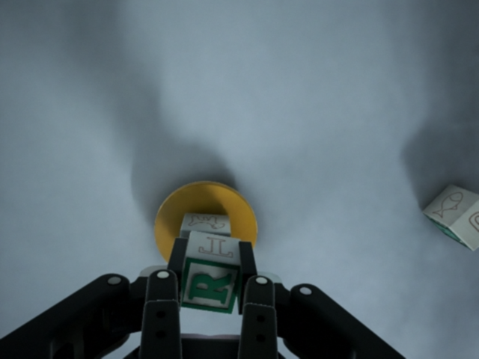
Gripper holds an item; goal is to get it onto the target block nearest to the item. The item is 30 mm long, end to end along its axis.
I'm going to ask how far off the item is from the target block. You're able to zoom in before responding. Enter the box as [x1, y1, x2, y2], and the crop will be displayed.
[160, 210, 290, 340]
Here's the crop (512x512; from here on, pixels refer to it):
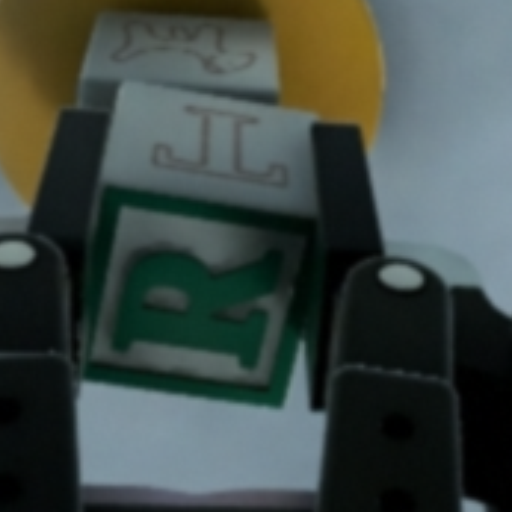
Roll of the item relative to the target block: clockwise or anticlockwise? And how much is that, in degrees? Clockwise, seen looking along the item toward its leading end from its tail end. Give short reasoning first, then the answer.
Across its leading end, its midline runs from (104, 166) to (299, 198)
Matched to the target block, that would run from (102, 177) to (301, 187)
So it's rolled about 7° clockwise
Final answer: Clockwise, 7°
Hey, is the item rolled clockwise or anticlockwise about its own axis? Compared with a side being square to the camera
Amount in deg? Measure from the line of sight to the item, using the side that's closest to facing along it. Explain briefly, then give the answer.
Across its leading end, its midline runs from (104, 166) to (299, 198)
Square to the camera, that would run from (102, 179) to (301, 185)
So it's rolled about 8° clockwise
Final answer: Clockwise, 8°
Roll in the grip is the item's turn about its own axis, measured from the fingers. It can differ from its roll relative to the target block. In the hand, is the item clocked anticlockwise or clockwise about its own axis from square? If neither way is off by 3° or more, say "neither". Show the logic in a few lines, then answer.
Across its leading end, its midline runs from (104, 166) to (299, 198)
Square in the fingers, that would run from (102, 176) to (301, 187)
So it's rolled about 7° clockwise
Final answer: Clockwise
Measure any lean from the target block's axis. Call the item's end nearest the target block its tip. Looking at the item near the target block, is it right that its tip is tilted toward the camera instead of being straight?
Yes
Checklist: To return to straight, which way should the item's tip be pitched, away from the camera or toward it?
The tip should be pitched 2° away from the camera.
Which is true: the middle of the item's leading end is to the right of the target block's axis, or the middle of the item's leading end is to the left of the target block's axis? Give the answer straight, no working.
Right
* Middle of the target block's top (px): (173, 176)
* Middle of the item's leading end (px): (202, 182)
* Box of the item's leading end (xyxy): [87, 76, 321, 282]
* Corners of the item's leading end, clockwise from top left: (121, 76), (321, 110), (279, 282), (87, 252)
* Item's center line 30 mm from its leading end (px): (196, 300)
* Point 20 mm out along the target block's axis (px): (167, 246)
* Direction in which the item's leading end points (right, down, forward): [-0.06, -0.28, 0.96]
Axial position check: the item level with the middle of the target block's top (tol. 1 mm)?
Yes
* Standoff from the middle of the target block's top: 0.6 mm
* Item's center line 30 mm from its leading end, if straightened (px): (197, 294)
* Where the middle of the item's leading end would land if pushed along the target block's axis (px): (202, 180)
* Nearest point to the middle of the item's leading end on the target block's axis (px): (173, 178)
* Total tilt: 2°
